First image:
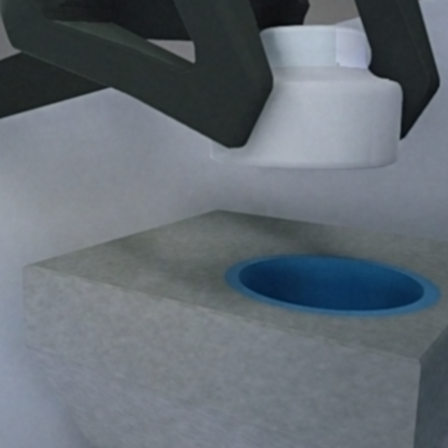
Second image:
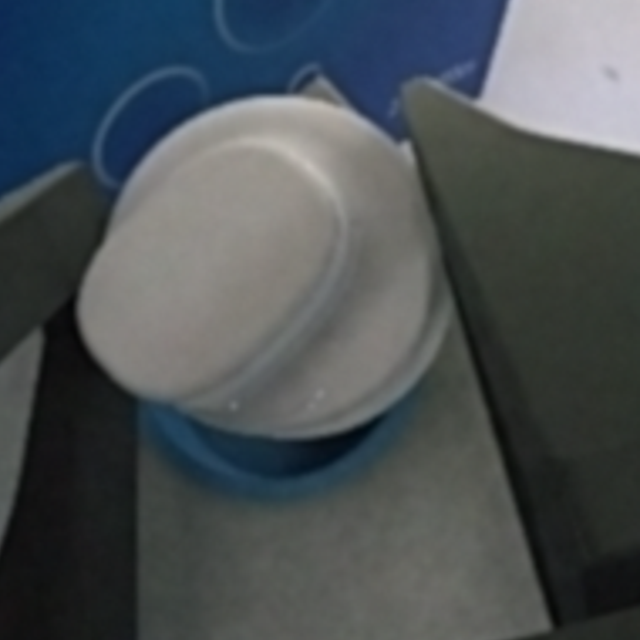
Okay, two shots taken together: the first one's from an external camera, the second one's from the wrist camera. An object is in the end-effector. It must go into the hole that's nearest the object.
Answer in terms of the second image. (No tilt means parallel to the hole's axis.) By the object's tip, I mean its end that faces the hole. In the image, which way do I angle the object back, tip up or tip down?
Tip down
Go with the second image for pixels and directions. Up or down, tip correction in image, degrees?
Down 2°
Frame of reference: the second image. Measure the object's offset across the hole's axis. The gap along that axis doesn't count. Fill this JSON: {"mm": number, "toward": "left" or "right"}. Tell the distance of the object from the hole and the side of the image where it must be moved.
{"mm": 9, "toward": "left"}
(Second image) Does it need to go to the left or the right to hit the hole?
left
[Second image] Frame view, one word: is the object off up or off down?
up
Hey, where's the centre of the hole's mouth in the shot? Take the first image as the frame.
(328, 280)
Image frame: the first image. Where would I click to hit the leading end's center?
(301, 160)
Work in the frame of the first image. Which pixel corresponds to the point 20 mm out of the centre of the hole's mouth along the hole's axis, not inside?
(334, 182)
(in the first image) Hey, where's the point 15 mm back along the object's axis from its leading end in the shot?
(304, 78)
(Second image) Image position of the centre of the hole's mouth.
(267, 346)
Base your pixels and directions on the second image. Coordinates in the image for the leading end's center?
(295, 282)
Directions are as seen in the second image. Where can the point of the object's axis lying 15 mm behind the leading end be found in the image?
(260, 255)
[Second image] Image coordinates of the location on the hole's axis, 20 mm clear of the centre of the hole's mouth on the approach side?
(224, 321)
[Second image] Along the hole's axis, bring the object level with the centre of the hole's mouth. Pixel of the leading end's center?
(336, 319)
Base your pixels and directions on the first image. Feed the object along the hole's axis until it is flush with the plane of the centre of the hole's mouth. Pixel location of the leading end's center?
(294, 288)
